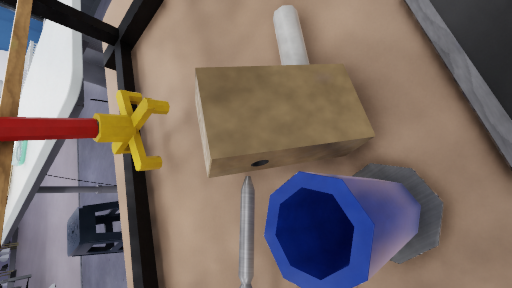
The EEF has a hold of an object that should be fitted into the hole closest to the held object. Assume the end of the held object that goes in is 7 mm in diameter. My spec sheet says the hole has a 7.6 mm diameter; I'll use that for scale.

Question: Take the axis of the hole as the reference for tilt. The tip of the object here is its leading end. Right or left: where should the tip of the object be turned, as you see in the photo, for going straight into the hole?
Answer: left
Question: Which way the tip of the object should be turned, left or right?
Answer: It should be turned to the left.
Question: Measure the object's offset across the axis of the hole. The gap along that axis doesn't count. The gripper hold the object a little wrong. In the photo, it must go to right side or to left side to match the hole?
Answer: Right side
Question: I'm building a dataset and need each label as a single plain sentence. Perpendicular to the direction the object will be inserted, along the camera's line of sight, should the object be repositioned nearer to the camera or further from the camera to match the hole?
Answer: It should be repositioned nearer to the camera.
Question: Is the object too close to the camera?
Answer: No.
